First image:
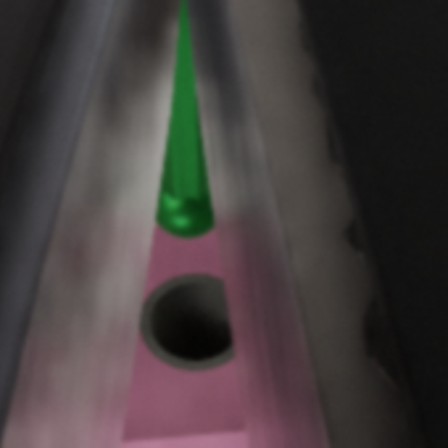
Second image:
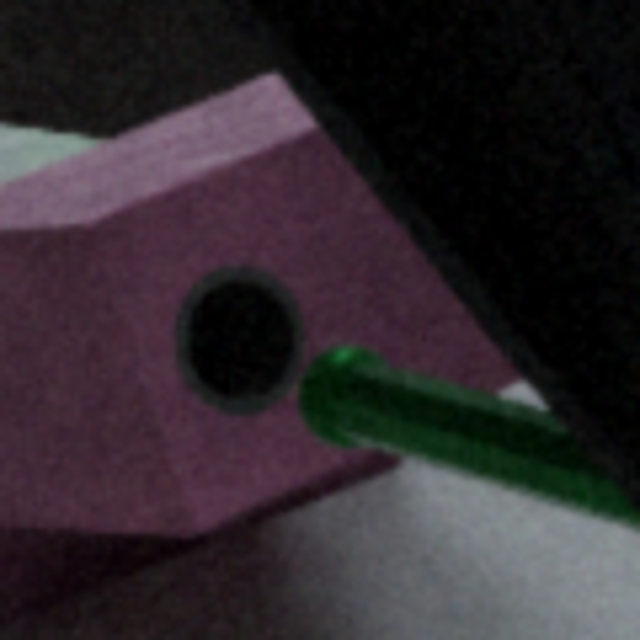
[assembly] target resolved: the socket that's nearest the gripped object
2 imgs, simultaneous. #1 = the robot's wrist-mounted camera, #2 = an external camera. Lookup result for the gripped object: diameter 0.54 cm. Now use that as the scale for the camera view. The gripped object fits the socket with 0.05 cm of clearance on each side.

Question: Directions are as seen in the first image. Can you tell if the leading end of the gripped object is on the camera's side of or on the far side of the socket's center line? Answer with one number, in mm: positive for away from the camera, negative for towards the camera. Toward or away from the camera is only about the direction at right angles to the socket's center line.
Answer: 2.8
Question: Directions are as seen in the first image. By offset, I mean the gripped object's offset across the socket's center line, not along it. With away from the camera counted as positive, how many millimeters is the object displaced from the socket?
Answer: 2.8 mm
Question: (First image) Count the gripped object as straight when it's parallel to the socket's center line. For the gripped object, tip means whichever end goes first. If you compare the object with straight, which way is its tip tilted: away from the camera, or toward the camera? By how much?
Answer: Toward the camera, 10 degrees
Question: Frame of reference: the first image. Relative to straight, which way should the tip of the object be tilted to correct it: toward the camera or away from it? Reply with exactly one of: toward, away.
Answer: away
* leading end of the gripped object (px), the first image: (188, 228)
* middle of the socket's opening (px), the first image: (195, 320)
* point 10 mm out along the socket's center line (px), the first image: (191, 230)
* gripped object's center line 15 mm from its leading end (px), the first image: (182, 52)
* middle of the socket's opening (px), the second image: (241, 340)
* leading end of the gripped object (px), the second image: (321, 388)
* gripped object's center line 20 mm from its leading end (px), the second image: (540, 454)
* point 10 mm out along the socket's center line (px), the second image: (334, 338)
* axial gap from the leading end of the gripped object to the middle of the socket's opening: 6.7 mm
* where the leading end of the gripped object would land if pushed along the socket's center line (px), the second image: (259, 388)
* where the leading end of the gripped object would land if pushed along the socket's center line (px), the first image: (190, 287)
